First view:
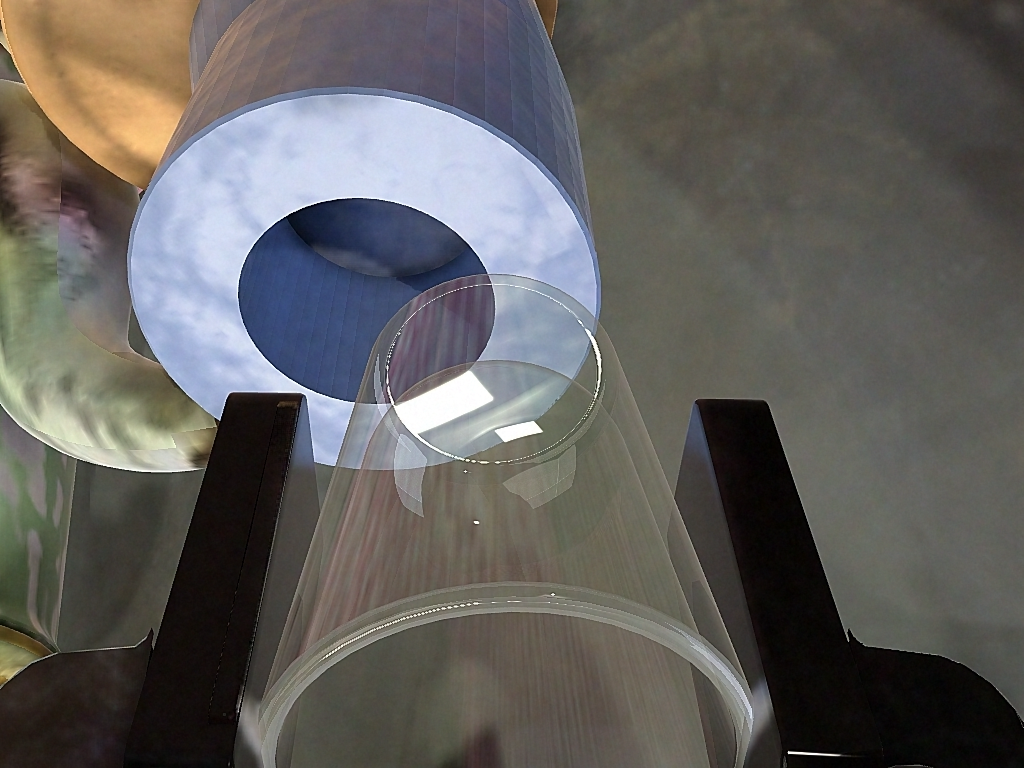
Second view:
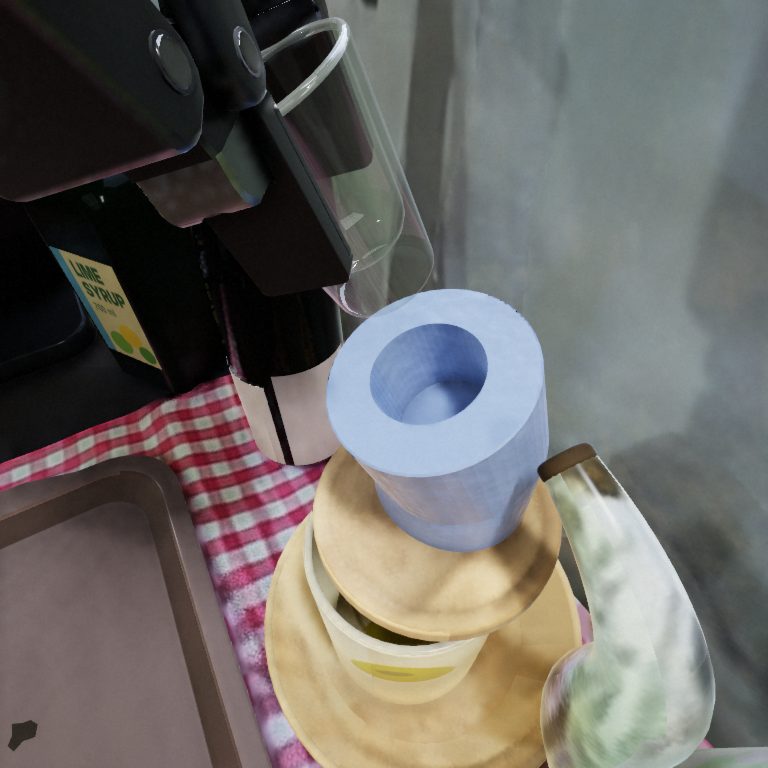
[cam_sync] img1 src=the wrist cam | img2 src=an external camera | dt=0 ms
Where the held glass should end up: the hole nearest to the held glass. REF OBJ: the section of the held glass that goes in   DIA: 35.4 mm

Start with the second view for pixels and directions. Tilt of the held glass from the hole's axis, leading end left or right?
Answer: right

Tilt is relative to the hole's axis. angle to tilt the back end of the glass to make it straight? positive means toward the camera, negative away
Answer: +3°

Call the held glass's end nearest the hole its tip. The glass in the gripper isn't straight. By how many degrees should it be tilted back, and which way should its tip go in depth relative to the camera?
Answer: 3°, tip away from the camera

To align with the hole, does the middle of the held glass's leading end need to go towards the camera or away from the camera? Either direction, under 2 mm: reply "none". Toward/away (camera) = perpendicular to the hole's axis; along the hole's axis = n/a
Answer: towards

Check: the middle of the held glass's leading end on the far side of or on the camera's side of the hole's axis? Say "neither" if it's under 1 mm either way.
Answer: far side
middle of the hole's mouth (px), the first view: [367, 309]
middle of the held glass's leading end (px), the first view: [492, 378]
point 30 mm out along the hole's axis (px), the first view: [346, 459]
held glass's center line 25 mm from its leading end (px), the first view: [497, 512]
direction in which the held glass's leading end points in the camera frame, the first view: [-0.04, -0.54, 0.84]
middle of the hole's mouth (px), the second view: [426, 370]
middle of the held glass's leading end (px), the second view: [386, 278]
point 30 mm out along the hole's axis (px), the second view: [396, 304]
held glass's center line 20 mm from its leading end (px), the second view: [351, 224]
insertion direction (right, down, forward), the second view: [0.32, 0.53, 0.79]
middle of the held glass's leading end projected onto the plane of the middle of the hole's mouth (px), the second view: [408, 328]
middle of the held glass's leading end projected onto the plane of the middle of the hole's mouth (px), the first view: [491, 271]

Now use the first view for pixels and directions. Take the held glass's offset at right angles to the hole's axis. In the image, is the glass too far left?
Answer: No
